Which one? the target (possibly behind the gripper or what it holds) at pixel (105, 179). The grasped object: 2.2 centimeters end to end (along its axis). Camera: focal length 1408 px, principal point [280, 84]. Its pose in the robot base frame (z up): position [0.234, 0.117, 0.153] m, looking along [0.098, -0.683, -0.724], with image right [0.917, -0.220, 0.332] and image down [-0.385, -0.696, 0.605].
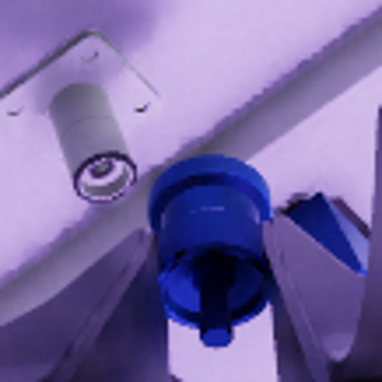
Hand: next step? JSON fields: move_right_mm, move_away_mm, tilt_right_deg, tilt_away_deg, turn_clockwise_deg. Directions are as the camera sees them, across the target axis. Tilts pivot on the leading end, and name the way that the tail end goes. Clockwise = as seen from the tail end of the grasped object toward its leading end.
{"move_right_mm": -10.9, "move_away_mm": 3.4, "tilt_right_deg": 14, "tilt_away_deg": 6, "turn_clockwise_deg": 0}

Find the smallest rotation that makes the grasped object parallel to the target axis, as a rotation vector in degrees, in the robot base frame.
[6, 14, 0]

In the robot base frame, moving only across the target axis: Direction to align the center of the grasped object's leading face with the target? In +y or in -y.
-y

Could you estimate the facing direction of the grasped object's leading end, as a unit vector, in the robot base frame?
[0.24, -0.11, -0.96]

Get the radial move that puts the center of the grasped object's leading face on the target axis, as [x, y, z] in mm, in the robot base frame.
[-10.9, -3.3, 0.0]
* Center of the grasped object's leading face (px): [209, 199]
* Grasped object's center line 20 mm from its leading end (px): [215, 322]
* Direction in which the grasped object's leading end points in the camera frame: [-0.07, -0.60, 0.80]
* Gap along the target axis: 13 mm
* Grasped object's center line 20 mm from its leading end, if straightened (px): [263, 321]
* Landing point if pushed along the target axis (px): [178, 129]
